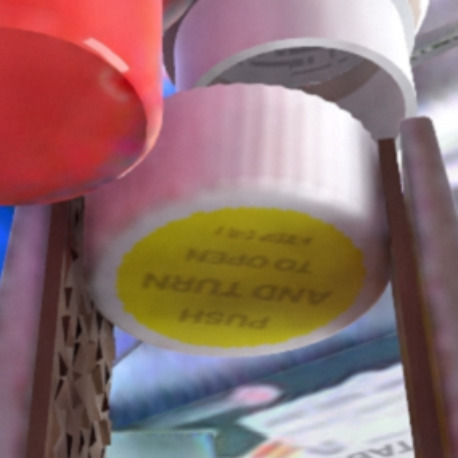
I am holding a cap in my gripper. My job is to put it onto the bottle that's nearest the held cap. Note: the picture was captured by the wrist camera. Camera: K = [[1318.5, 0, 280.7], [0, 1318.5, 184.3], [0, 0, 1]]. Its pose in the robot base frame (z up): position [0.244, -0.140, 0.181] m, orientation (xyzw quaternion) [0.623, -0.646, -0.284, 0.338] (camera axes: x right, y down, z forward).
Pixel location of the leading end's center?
(235, 183)

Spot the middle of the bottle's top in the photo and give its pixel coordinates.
(298, 122)

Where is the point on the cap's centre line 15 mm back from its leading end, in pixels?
(241, 282)

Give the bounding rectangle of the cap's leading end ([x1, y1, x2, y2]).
[85, 83, 383, 268]

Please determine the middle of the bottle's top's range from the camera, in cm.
17.0 cm

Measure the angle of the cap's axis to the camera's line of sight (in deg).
52°

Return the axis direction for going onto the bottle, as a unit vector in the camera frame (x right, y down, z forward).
[-0.08, -0.79, 0.61]

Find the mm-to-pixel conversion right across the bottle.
7.7

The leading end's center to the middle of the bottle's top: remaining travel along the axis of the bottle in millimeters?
8 mm

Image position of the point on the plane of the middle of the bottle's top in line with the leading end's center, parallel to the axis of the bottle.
(231, 135)

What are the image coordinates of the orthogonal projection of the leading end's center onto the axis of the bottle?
(303, 170)

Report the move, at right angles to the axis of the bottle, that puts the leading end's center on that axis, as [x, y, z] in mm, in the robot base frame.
[1.9, -8.7, 0.0]

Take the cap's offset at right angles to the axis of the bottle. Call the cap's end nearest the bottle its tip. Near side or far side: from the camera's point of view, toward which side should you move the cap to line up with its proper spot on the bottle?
Near side

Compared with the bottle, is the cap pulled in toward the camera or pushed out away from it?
Pushed out

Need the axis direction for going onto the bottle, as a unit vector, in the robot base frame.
[0.00, 0.00, -1.00]

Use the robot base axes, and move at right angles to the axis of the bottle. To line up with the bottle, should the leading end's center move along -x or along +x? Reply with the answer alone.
+x

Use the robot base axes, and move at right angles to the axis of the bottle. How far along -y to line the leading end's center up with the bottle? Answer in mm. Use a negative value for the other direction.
9
